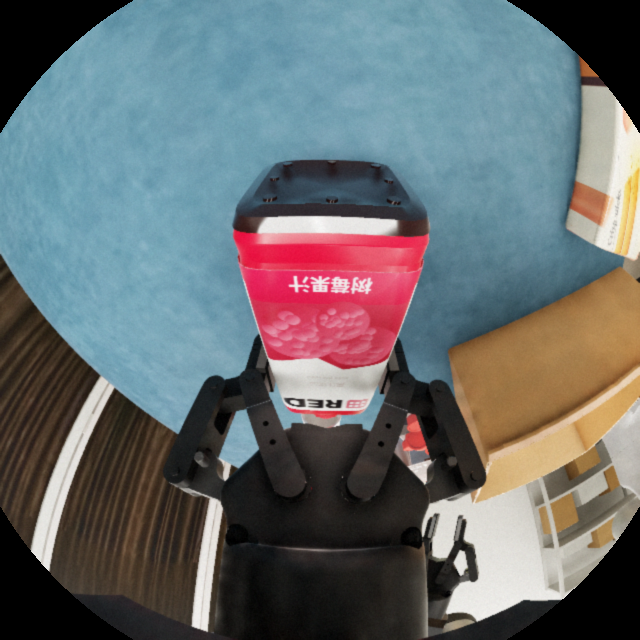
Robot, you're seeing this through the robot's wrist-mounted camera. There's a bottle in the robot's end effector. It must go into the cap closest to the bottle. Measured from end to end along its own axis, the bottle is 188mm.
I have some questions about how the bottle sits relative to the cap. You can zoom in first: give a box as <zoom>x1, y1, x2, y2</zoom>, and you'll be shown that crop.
<zoom>240, 220, 440, 420</zoom>
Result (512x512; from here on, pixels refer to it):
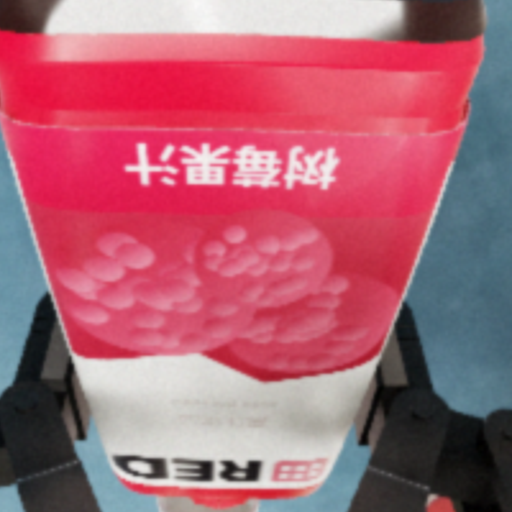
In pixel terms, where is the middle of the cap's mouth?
(208, 492)
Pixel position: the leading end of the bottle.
(219, 464)
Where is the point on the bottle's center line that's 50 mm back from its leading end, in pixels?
(222, 400)
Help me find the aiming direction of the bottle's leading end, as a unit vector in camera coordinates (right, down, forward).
[0.01, 0.64, 0.77]
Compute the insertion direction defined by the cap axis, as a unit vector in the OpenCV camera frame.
[0.00, 0.77, 0.63]
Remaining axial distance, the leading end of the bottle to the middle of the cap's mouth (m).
0.020 m
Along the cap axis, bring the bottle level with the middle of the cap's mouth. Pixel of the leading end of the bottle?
(219, 492)
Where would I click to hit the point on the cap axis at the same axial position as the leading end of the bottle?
(208, 464)
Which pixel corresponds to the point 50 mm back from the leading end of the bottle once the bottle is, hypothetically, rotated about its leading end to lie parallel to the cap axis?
(222, 372)
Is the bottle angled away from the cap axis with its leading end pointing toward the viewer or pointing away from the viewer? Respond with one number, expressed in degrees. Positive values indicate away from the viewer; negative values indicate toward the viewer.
11
